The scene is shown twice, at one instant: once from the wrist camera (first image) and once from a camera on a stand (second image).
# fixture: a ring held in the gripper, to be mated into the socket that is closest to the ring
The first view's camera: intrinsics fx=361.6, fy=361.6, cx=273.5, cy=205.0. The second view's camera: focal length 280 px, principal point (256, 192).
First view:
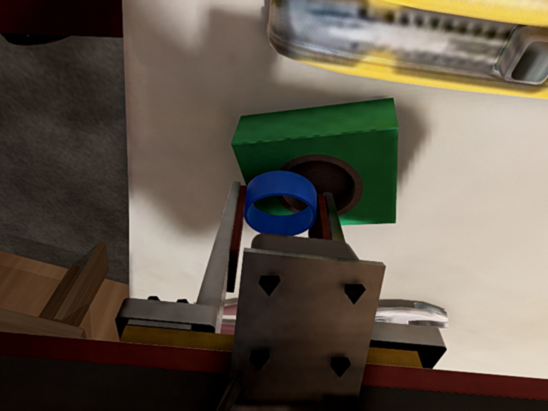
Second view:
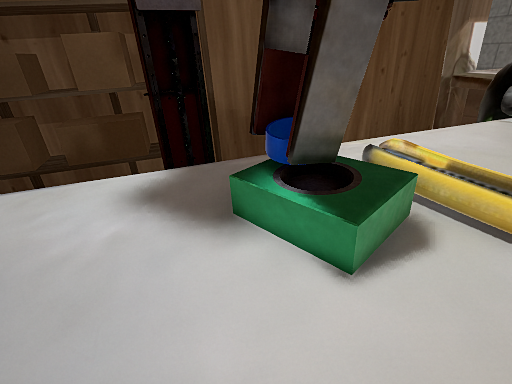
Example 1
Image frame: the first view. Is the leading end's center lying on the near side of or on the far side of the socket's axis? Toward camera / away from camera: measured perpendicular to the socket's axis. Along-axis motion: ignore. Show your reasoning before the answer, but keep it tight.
The first view: leading end at (280, 195), socket at (317, 189)
The second view: leading end at (297, 149), socket at (316, 174)
Let g be the gap along the axis, d the offset away from the first view's camera, and s the offset to the right in the first view
s ≈ -16.6 mm
In the first view it looks 4.0 mm out along the axis: 0.69 g + 0.72 d + 0.05 s = 4.0
In the second view it looks 12.8 mm out along the axis: 0.92 g - 0.26 d - 0.3 s = 12.8
Solving: g = 8.2 mm, d = -1.1 mm
Answer: Near side
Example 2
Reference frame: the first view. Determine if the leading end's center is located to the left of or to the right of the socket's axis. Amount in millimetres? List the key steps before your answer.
Leading end at (280, 195), socket at (317, 189)
Gap along the axis ≈ 8.2 mm
Pushed straight in, it lands at (282, 183)
Its miss has a component of 35.1 px left
Scale that way ≈ 2.11 px/mm
Offset = 35.1 / 2.11 = 16.6 mm
Answer: Left, 16.6 mm
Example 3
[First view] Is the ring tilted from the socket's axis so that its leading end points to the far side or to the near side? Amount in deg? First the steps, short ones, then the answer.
If it were straight, the ring would be seen about 45° from end-on
It's seen about 49° from end-on
Its rear end leans 49 - 45 = 4° to the far side, so its leading end points to the near side
Answer: Near side, 4°
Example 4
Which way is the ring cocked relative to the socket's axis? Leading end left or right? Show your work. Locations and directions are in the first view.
Leading end at (280, 195)
10 mm back along its center line: (280, 212)
If it were straight, that would be at (277, 211)
The difference has a component of 2.3 px right
At about 2.26 px/mm, that's 2.3 / 2.26 = 1.0 mm
Its rear end leans asin(1.0 / 10) = 6° that way, so its leading end points left
Answer: Left
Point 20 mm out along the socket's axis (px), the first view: (314, 221)
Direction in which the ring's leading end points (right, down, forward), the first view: [0.04, -0.77, 0.63]
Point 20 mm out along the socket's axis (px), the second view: (317, 134)
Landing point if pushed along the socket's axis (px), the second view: (297, 164)
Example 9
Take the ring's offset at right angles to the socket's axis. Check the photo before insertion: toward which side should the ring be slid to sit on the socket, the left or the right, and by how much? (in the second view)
The right, 9.6 mm
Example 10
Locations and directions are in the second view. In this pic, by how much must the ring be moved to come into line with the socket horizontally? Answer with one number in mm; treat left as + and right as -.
-9.6 mm
